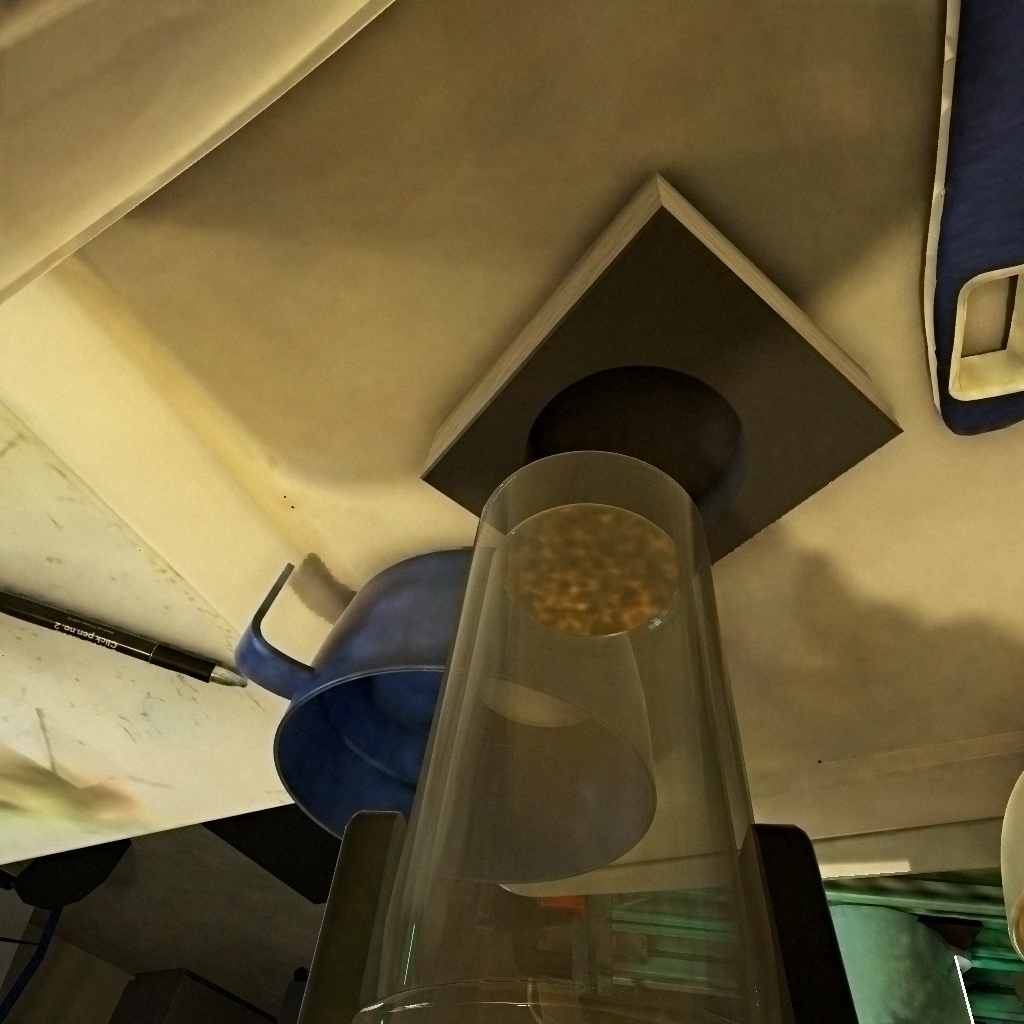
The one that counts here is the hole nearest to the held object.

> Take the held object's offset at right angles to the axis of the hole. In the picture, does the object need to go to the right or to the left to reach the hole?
It needs to go to the right.
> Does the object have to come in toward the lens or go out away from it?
in
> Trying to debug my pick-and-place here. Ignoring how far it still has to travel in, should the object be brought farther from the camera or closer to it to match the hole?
Closer
